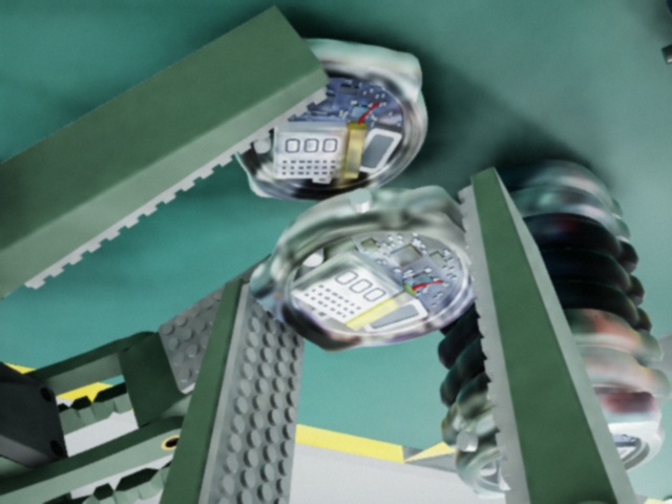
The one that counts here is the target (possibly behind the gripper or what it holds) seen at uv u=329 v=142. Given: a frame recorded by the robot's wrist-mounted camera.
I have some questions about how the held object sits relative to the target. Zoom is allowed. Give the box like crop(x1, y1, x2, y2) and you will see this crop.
crop(170, 40, 570, 440)
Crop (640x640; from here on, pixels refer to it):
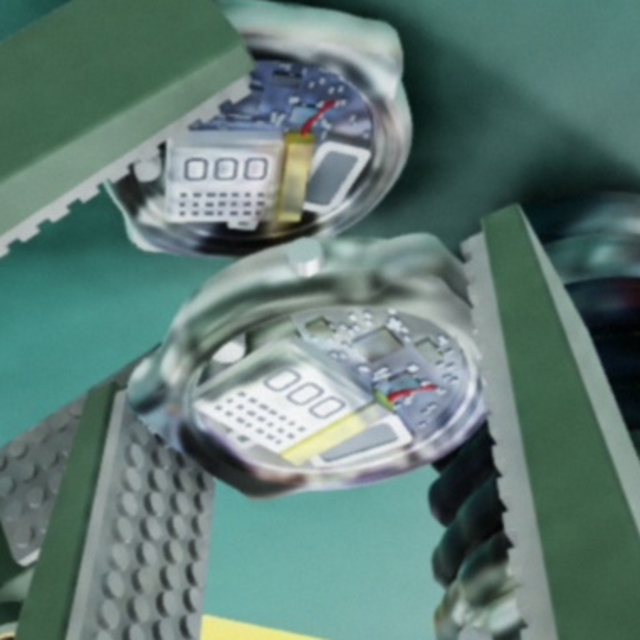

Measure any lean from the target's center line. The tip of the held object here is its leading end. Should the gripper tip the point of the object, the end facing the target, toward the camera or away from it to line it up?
Toward the camera

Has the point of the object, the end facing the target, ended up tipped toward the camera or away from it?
Away from it

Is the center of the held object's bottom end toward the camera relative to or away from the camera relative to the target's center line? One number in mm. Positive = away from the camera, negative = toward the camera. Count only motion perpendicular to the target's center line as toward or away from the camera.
6.6

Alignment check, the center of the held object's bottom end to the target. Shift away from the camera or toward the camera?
toward

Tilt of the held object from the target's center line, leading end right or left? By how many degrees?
1 degree right

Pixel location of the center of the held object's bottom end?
(326, 346)

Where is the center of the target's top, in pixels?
(254, 163)

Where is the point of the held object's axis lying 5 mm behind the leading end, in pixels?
(330, 375)

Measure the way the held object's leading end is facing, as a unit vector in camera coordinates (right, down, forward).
[-0.07, -0.77, 0.63]

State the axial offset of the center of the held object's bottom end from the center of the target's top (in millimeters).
28.4

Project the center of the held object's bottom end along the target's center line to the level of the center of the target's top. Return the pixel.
(302, 188)

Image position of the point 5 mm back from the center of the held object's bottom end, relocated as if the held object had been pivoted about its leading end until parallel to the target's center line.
(331, 377)
